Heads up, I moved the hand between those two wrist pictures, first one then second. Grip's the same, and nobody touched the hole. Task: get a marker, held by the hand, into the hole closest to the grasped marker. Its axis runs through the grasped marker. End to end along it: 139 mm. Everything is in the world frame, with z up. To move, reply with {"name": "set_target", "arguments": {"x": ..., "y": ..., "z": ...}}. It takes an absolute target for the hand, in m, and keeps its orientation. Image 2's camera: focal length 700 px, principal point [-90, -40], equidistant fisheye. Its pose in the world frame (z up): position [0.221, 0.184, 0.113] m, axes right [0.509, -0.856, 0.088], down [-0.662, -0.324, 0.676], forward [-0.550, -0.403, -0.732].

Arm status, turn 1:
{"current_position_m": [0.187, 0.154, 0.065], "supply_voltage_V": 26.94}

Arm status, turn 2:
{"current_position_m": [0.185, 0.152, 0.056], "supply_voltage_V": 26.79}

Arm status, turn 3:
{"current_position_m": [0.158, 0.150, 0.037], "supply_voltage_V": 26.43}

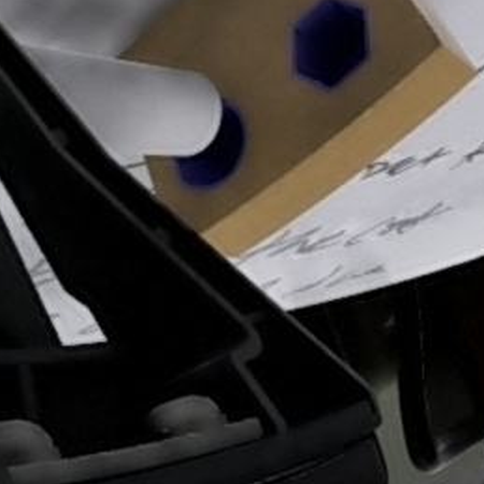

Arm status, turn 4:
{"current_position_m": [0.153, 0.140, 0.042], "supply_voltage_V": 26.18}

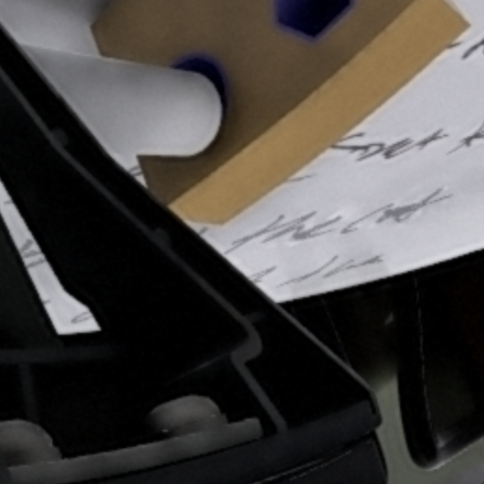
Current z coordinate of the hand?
0.042

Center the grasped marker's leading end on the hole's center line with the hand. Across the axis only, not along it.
{"name": "set_target", "arguments": {"x": 0.152, "y": 0.140, "z": 0.038}}

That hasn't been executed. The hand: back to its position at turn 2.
{"name": "set_target", "arguments": {"x": 0.185, "y": 0.152, "z": 0.056}}

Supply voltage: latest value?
26.18 V
